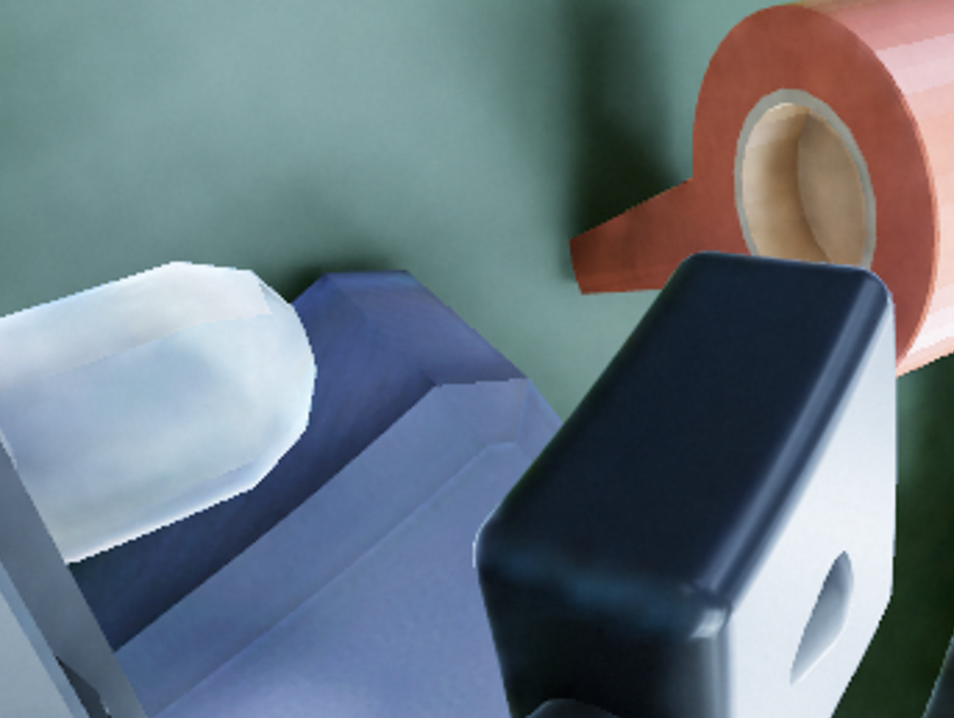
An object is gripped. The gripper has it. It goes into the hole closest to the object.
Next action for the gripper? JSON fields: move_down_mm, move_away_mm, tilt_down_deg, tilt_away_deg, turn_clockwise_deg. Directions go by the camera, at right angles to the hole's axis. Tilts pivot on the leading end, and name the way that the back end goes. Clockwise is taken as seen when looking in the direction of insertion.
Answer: {"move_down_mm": 0.0, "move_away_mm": 5.1, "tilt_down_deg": -8, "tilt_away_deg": -10, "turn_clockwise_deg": 0}
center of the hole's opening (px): (801, 203)
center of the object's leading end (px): (303, 339)
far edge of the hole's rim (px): (746, 220)
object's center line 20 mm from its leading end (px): (174, 388)
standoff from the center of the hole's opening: 101.3 mm
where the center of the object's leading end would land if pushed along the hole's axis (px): (818, 198)
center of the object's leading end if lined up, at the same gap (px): (294, 341)
